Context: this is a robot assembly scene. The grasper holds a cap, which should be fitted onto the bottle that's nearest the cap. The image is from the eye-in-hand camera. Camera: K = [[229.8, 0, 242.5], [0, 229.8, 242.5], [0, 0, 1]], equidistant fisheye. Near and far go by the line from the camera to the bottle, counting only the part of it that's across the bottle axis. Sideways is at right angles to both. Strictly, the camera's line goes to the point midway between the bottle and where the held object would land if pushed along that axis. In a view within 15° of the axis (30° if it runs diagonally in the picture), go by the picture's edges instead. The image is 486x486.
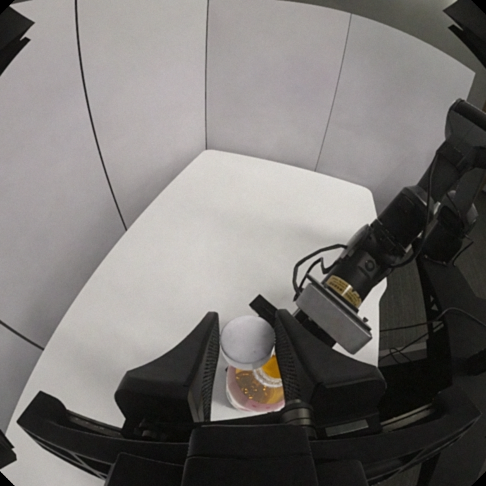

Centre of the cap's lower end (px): [247, 346]
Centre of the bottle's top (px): [278, 362]
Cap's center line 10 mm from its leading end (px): [247, 339]
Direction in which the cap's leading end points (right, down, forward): [0.04, 0.76, 0.65]
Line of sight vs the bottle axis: 17°
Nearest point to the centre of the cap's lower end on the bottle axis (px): [282, 358]
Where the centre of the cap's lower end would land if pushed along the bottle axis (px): [246, 351]

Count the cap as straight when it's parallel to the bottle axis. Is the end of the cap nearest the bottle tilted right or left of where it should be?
right

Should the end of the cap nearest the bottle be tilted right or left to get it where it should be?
left

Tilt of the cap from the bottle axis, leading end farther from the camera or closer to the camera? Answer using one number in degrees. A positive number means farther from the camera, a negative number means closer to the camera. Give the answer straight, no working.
-3
